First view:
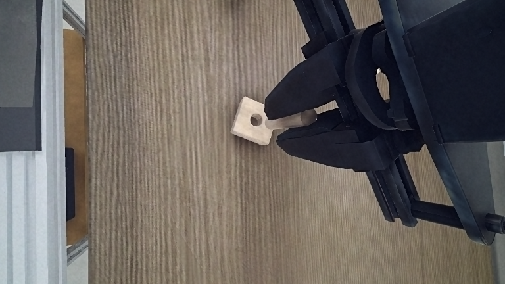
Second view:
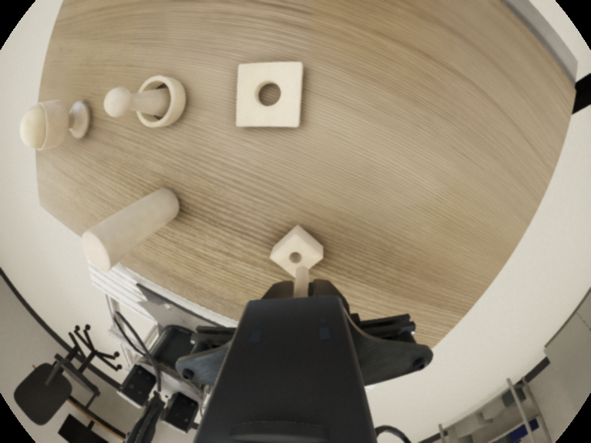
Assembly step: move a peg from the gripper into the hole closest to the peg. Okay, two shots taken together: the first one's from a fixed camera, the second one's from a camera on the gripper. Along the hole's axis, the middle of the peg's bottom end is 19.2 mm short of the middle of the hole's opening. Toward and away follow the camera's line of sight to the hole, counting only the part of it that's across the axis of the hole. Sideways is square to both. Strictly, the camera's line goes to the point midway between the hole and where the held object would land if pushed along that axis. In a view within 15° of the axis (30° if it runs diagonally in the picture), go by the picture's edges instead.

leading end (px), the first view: [270, 122]
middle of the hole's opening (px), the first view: [256, 119]
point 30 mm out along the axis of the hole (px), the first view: [269, 111]
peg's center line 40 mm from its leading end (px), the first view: [301, 117]
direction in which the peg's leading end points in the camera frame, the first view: [-0.28, -0.03, 0.96]
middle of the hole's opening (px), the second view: [295, 257]
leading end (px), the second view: [302, 270]
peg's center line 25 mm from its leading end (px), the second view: [302, 294]
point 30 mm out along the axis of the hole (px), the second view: [290, 282]
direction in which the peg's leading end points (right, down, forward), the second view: [0.01, -0.40, 0.92]
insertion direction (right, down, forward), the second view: [0.10, -0.40, 0.91]
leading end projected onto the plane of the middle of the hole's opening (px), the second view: [304, 256]
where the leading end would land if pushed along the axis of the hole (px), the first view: [262, 126]
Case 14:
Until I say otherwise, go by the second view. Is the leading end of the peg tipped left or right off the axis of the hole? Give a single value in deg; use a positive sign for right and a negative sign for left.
-5
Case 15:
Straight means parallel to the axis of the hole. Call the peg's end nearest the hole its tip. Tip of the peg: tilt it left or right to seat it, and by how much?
Right by 5°
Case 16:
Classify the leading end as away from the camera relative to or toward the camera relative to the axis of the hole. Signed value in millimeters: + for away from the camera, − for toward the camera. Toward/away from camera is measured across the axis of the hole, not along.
-3.0
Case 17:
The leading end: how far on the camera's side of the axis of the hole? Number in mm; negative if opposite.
3.0
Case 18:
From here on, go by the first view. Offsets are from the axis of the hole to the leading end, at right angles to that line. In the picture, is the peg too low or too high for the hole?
It's too low in the picture.
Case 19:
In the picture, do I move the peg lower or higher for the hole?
Move it higher in the picture.
